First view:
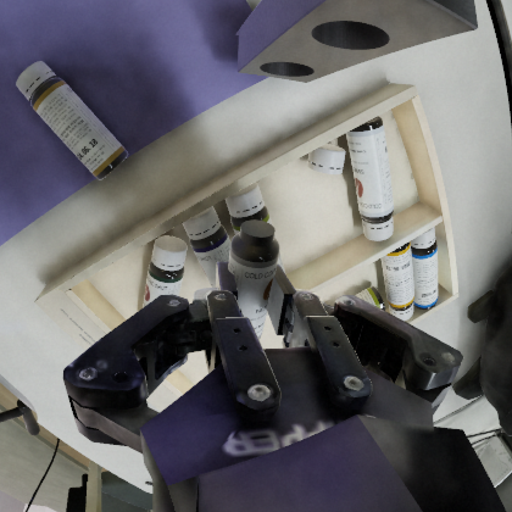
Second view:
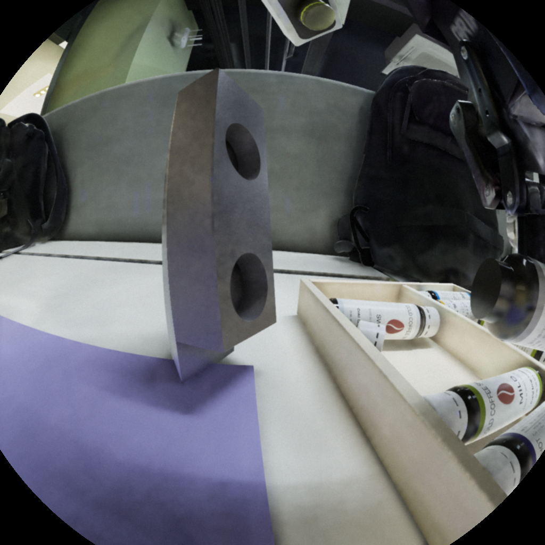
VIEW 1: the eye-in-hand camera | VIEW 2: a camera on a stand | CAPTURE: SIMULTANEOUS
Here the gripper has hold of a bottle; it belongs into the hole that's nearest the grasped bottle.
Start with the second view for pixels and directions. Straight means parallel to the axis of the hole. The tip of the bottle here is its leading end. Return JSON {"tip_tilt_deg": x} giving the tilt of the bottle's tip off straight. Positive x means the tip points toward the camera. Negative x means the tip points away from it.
{"tip_tilt_deg": 5}
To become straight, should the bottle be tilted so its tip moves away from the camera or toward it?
It should be tilted so its tip moves away from the camera.
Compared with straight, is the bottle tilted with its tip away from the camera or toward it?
It's tilted with its tip toward the camera.
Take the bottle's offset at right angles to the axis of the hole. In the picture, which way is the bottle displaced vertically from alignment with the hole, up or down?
Down
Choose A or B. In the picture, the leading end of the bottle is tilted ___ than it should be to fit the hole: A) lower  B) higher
B
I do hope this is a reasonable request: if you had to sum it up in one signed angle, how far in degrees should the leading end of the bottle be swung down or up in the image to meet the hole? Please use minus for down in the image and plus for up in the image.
-16°
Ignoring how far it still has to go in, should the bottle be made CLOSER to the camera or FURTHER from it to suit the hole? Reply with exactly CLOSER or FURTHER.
FURTHER
